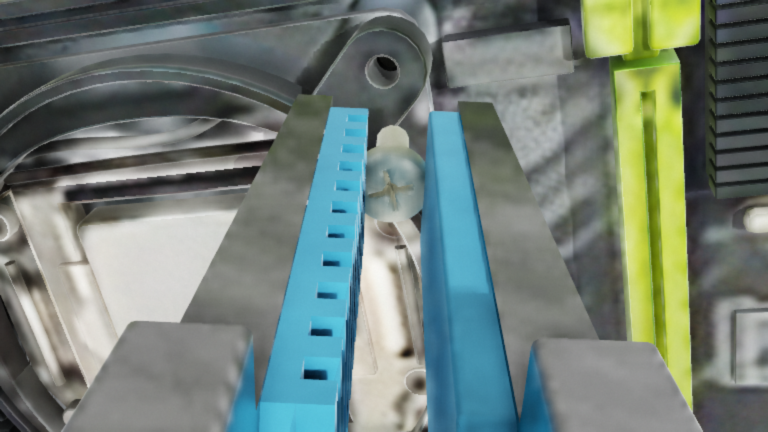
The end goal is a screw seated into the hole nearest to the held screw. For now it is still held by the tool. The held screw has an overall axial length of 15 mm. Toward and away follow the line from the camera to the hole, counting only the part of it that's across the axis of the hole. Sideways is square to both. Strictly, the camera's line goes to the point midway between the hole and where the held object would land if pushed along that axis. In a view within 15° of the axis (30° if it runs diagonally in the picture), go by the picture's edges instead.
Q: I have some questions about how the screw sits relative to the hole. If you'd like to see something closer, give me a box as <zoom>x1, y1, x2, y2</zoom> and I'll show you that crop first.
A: <zoom>300, 30, 500, 230</zoom>
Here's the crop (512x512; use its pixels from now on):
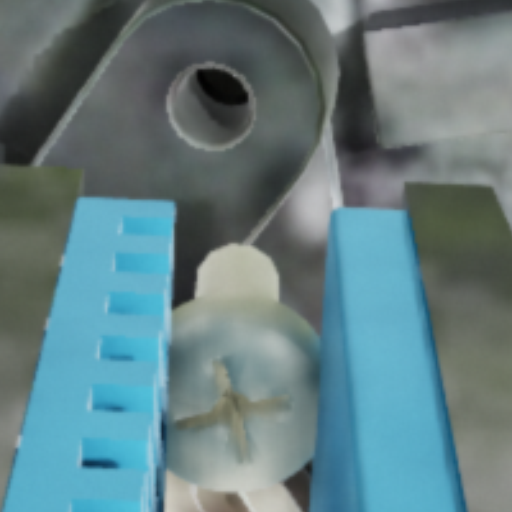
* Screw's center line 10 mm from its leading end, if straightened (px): [203, 363]
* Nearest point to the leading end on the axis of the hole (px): [170, 182]
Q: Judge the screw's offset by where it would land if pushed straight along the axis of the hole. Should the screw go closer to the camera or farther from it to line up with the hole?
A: Closer
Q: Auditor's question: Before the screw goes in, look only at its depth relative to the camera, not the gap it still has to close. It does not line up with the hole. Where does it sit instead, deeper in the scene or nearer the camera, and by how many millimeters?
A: Deeper in the scene, 3.0 mm
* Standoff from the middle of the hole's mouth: 12.2 mm
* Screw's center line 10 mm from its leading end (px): [234, 362]
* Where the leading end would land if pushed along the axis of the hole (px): [271, 196]
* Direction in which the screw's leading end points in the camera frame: [0.02, -0.44, 0.90]
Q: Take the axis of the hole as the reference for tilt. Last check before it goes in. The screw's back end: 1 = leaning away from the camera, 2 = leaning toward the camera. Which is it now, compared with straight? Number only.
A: 2
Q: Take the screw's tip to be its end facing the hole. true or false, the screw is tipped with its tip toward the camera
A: false
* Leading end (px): [237, 280]
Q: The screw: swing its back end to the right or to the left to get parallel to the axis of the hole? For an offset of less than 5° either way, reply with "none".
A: Left
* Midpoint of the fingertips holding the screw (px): [233, 373]
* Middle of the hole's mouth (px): [211, 106]
